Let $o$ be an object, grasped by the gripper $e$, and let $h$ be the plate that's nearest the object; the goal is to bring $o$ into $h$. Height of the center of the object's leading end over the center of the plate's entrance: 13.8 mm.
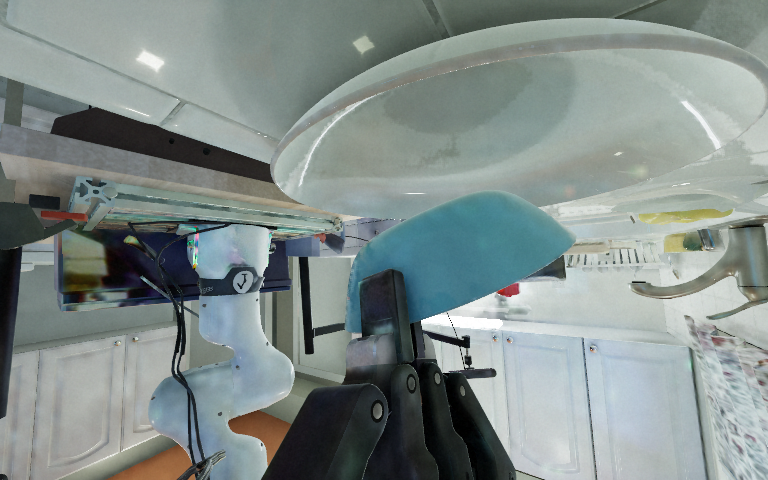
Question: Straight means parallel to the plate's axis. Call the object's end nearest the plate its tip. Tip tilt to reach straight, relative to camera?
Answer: 6° away from the camera.
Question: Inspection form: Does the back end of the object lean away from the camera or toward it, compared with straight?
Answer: The back end leans 6° away from the camera.
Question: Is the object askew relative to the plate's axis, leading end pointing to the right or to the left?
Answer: left
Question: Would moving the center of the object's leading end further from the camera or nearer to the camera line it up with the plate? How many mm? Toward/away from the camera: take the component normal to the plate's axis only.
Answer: 9.1 mm nearer
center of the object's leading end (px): (421, 216)
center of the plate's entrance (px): (464, 188)
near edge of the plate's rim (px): (495, 62)
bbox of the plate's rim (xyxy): [276, 52, 761, 218]
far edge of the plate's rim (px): (457, 217)
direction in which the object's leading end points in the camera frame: [-0.40, -0.91, 0.07]
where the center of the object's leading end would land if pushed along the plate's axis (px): (420, 195)
